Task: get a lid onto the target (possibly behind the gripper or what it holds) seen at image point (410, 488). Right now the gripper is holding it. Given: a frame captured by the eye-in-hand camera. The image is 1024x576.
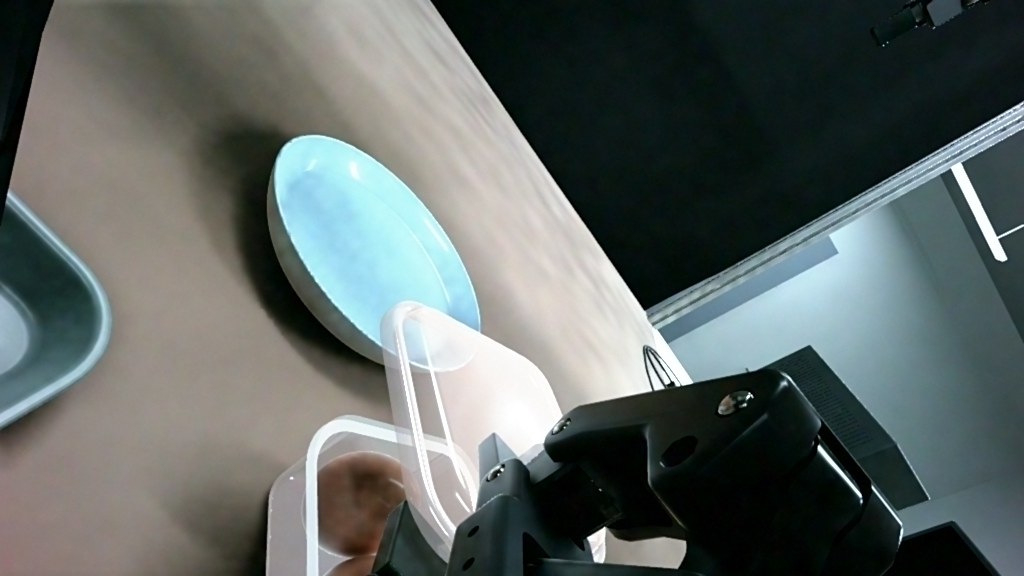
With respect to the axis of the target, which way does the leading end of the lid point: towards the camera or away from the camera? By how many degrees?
Towards, 0.3°
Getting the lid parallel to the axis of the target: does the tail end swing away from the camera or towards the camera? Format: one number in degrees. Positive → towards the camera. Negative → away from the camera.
0.3
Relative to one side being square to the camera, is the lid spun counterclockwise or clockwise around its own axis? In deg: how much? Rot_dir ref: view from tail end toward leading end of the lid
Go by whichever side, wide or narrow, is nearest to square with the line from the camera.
Clockwise, 30.2°
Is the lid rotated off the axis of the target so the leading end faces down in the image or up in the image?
Down
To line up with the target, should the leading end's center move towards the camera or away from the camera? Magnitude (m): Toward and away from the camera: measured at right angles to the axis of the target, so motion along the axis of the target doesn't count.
Towards, 0.0066 m
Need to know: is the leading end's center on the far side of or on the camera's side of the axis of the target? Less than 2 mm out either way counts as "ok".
Far side
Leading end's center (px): [493, 436]
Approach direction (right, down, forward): [-0.80, 0.51, 0.32]
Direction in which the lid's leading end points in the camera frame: [-0.75, 0.59, 0.29]
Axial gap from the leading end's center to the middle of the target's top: 0.0398 m
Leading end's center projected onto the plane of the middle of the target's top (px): [417, 476]
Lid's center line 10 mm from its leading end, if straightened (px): [513, 425]
